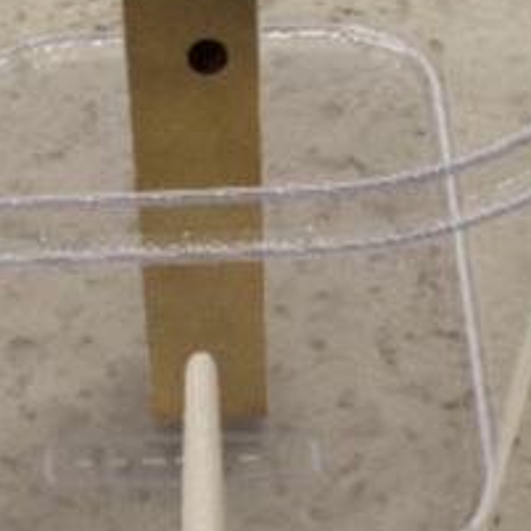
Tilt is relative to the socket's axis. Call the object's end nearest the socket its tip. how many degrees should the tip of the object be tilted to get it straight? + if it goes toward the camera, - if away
-3°
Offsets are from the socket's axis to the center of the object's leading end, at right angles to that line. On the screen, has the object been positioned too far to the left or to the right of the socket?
It has been positioned too far to the left.
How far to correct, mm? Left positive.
-2.7 mm
